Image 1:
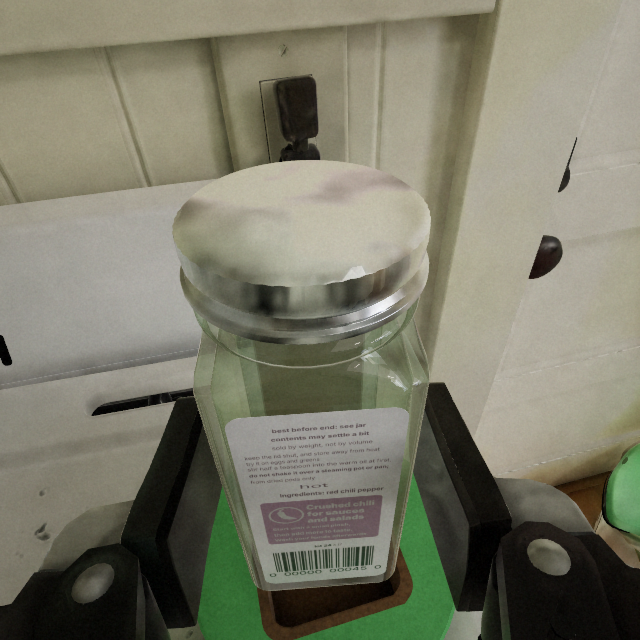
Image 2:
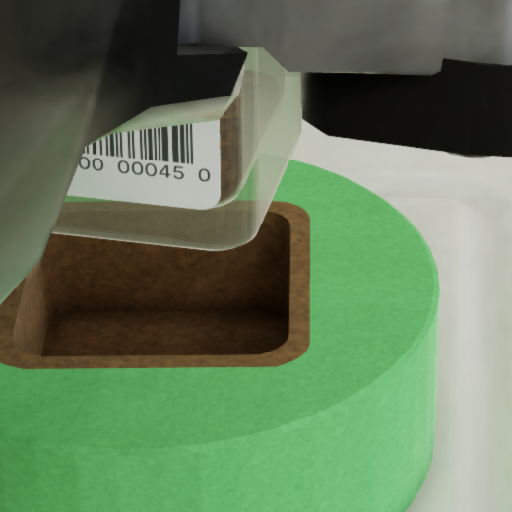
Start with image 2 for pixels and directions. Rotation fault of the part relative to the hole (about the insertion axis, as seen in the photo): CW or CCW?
CW
